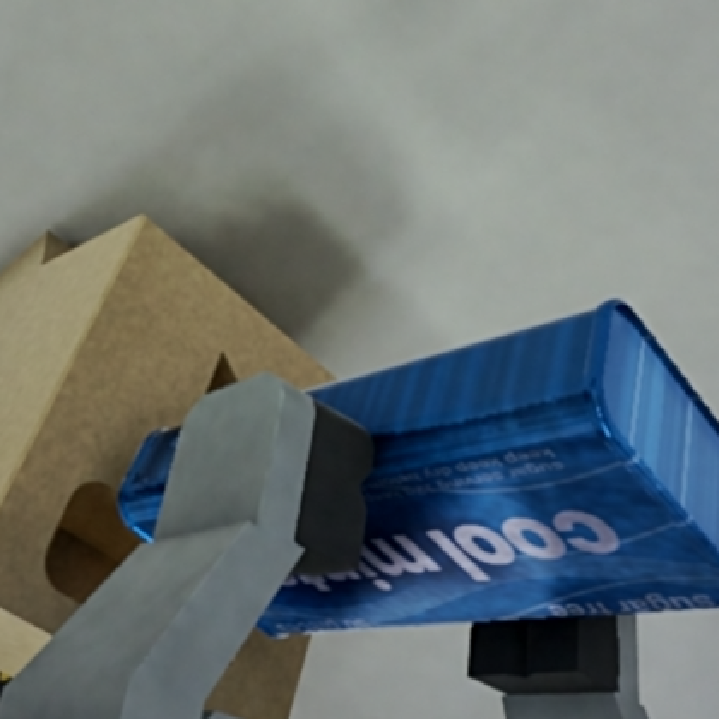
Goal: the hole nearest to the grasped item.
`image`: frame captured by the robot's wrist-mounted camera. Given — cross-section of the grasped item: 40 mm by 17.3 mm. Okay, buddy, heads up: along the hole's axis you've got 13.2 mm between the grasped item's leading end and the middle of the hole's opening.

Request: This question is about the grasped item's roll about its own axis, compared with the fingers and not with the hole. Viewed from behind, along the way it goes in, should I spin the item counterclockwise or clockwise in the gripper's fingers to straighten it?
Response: counterclockwise
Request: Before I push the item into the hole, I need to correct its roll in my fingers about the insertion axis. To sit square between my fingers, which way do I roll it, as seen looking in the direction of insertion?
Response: Counterclockwise
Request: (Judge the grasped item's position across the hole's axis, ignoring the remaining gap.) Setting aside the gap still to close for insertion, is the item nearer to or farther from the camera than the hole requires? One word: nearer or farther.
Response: farther
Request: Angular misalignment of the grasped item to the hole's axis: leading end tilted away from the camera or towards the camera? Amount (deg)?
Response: 1 degree towards
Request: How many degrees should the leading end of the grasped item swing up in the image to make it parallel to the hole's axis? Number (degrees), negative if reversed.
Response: 1
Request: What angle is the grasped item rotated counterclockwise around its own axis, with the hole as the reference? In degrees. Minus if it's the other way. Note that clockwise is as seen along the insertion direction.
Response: -5
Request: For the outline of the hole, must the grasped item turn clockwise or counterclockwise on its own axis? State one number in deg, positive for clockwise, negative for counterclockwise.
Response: -5
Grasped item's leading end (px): [219, 535]
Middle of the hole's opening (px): [156, 580]
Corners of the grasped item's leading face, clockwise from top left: [154, 416], [315, 555], [283, 649], [104, 511]
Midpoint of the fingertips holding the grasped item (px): [434, 484]
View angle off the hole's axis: 37 degrees
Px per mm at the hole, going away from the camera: 5.0
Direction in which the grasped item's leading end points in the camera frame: [-0.72, 0.28, 0.64]
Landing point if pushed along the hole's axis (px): [168, 542]
